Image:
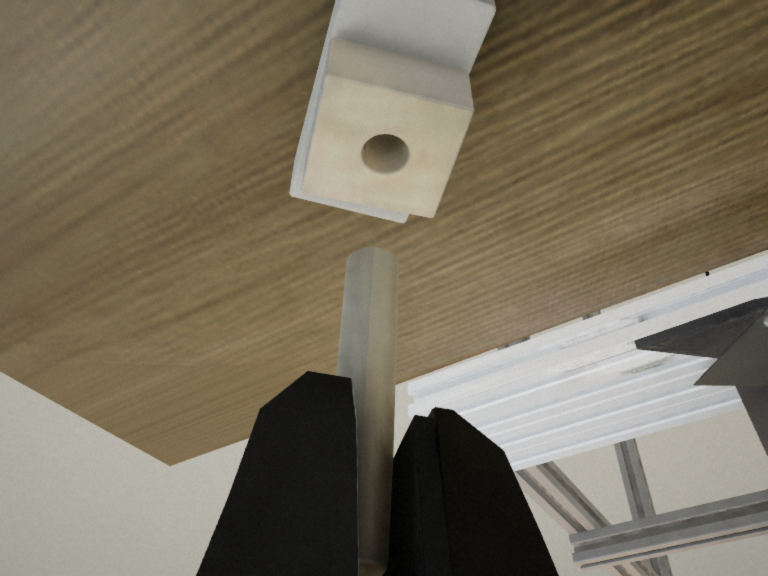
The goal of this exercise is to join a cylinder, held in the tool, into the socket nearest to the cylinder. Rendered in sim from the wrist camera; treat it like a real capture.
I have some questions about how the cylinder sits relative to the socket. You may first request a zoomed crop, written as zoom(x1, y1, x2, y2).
zoom(200, 10, 650, 460)
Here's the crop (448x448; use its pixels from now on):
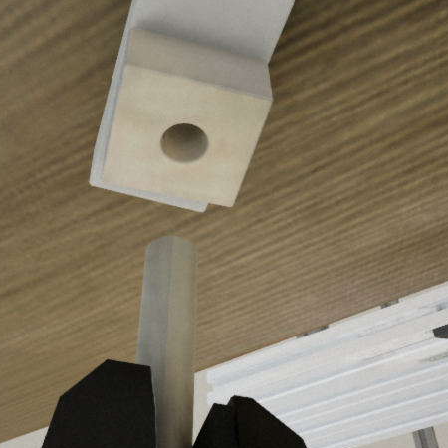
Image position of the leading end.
(172,252)
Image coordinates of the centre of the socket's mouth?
(184,144)
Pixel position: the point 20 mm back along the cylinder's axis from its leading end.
(165,355)
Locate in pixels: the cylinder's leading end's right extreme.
(198,253)
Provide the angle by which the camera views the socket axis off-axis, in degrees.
36
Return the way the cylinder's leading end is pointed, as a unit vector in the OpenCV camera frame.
[0.04, -0.79, 0.61]
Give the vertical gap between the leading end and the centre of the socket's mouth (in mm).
35
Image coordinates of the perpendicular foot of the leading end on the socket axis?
(183,267)
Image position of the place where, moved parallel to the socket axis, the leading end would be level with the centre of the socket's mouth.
(175,130)
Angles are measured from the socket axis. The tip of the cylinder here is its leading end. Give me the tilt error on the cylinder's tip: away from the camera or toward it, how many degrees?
Toward the camera, 5°
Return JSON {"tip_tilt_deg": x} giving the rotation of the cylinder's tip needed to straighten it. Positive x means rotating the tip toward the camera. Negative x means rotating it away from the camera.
{"tip_tilt_deg": -5}
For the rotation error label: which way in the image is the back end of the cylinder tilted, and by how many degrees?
Left, 2°
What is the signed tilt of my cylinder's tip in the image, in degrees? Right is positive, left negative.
2°
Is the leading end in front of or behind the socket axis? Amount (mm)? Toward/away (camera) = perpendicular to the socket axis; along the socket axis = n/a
3 mm in front
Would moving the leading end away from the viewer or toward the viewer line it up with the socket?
Away
